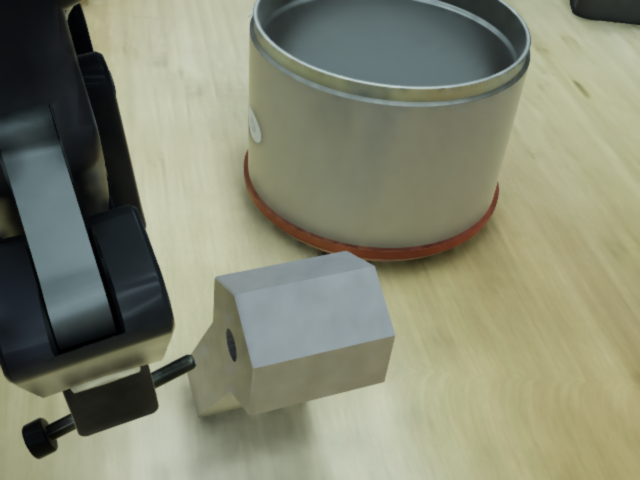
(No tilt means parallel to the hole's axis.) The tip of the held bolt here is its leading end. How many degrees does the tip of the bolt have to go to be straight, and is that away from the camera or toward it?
16.2°, away from the camera
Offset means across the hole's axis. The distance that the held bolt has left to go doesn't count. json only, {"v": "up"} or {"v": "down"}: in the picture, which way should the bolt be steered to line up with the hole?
{"v": "up"}
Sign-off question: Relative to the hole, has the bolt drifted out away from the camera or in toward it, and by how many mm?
In toward the camera, 3.2 mm
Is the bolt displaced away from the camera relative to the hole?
No
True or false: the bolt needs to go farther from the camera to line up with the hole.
True
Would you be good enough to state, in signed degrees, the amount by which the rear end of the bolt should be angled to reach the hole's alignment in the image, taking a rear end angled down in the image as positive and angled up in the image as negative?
-14.4°
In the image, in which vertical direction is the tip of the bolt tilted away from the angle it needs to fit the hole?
Up
